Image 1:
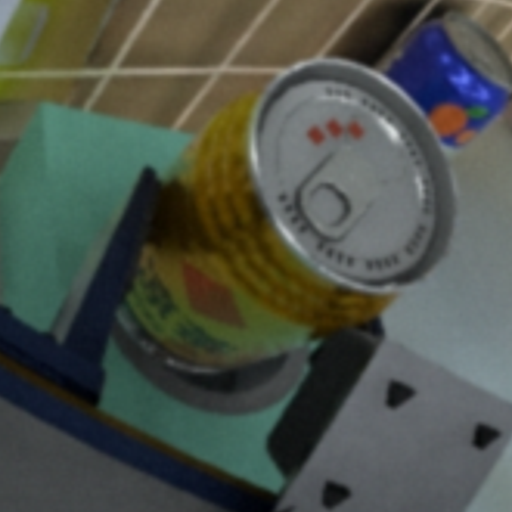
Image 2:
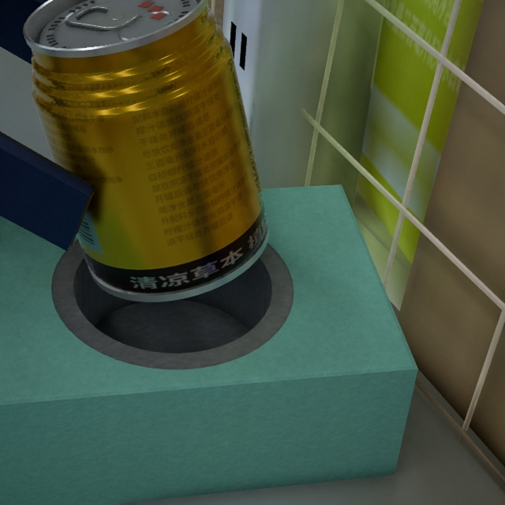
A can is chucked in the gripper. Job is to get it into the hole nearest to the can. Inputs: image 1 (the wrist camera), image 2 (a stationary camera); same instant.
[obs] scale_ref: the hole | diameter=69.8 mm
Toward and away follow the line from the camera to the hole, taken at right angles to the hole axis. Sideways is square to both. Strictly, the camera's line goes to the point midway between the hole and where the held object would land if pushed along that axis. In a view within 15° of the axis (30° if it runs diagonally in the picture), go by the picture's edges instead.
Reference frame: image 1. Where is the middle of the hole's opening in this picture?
(208, 298)

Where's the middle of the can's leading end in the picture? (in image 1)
(199, 275)

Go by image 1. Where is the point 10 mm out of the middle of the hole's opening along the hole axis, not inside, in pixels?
(223, 284)

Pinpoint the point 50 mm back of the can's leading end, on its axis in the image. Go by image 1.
(275, 226)

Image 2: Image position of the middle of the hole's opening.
(173, 284)

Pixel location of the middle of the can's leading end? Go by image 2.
(179, 245)

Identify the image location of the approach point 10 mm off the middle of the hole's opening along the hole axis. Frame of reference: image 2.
(174, 262)

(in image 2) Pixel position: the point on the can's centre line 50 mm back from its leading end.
(145, 122)

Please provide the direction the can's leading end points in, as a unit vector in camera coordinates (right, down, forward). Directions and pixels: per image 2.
[0.19, 0.81, 0.55]

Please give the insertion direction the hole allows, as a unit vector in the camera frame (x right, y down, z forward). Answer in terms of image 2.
[-0.07, 0.77, 0.63]

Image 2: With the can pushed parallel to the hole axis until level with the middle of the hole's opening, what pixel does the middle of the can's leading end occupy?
(178, 267)

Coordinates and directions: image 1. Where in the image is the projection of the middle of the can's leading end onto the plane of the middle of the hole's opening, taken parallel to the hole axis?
(184, 289)

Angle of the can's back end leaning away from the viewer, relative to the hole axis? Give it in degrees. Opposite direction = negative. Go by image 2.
5

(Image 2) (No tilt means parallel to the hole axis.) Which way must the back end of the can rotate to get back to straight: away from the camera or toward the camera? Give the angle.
Toward the camera, 5°

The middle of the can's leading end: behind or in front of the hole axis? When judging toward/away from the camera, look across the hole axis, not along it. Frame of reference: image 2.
Behind

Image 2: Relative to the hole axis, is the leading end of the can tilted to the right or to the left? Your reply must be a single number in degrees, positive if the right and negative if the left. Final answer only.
15

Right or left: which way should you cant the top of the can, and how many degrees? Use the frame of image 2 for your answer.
Right, 15 degrees

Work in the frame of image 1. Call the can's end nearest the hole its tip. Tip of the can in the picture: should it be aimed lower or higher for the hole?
lower
